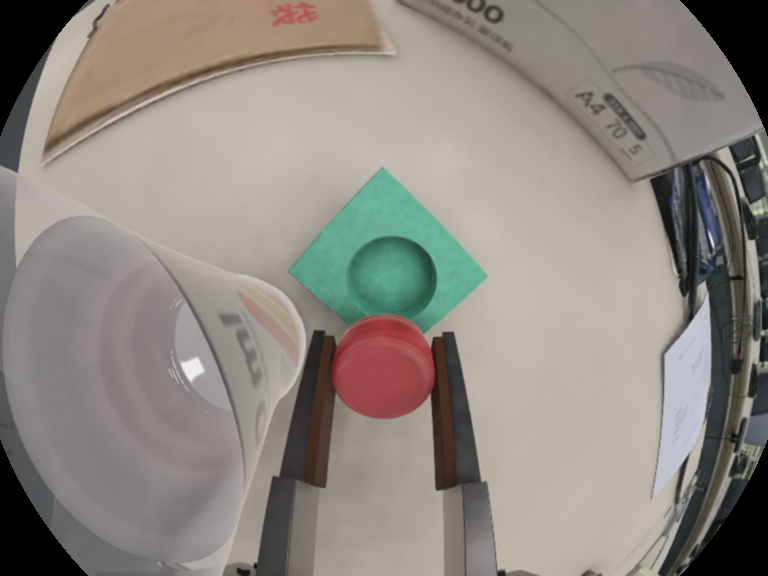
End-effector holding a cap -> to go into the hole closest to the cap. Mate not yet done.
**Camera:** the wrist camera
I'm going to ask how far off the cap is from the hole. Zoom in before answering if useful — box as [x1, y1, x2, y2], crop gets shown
[260, 190, 520, 450]
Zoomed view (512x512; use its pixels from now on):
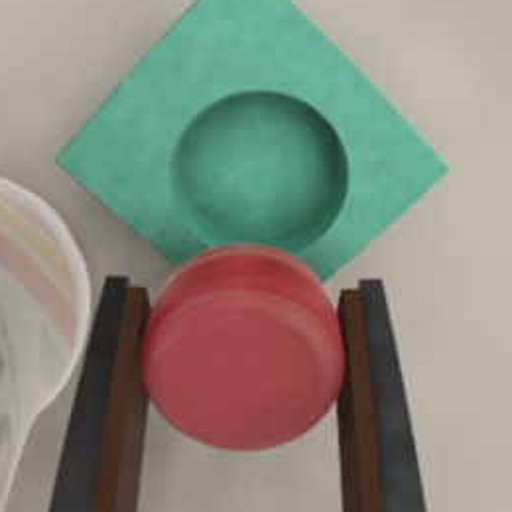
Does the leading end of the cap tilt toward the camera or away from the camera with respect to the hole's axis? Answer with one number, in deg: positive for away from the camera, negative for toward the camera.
5
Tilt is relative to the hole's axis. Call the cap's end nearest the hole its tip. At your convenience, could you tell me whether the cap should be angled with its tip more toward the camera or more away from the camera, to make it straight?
Toward
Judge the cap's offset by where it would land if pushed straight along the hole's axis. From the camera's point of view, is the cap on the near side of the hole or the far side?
The far side.
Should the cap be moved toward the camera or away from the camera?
toward the camera
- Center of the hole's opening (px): (259, 180)
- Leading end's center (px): (243, 325)
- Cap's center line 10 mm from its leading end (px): (242, 354)
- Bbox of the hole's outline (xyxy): [169, 90, 348, 260]
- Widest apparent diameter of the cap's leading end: 177 px
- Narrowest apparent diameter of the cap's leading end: 155 px
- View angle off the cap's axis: 29°
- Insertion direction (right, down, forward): [0.02, -0.34, 0.94]
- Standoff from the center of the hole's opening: 0.0142 m
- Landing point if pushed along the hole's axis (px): (245, 286)
